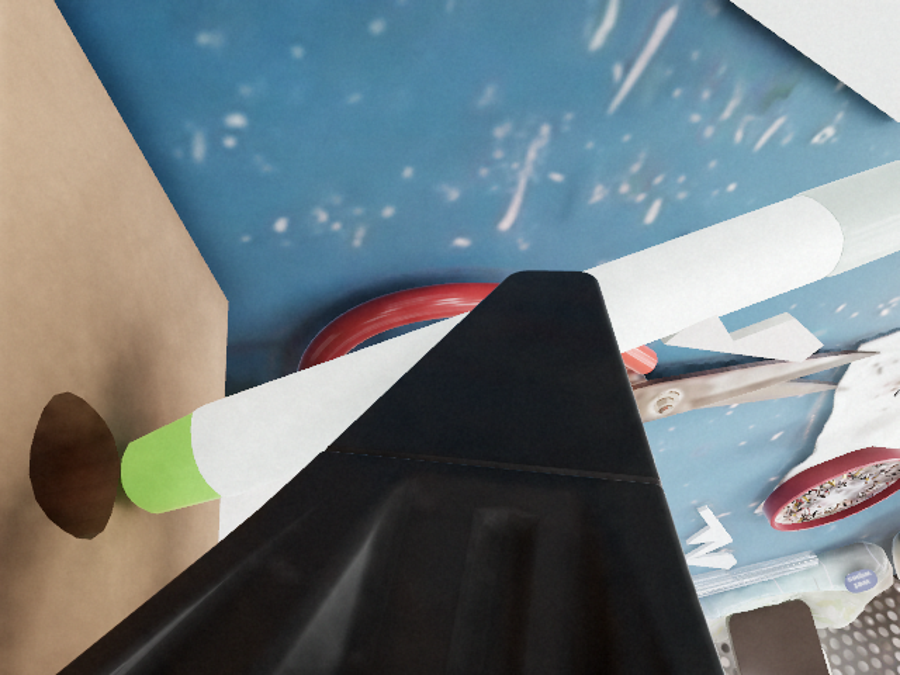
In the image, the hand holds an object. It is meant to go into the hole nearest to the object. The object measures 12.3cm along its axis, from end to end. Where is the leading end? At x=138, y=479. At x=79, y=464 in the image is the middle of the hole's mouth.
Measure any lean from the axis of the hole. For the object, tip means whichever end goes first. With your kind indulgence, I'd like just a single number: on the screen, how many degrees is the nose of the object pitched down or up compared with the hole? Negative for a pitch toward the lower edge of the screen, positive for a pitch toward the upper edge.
-8°
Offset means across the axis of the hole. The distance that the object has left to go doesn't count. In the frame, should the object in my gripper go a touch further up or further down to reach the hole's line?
up
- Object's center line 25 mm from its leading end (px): x=324, y=412
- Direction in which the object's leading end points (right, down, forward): [-0.94, 0.34, -0.07]
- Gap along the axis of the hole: 0.0021 m
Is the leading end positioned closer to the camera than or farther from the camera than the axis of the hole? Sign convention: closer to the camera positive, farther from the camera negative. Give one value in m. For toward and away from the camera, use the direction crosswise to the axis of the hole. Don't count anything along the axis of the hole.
-0.0084
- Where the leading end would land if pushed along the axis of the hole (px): x=122, y=483
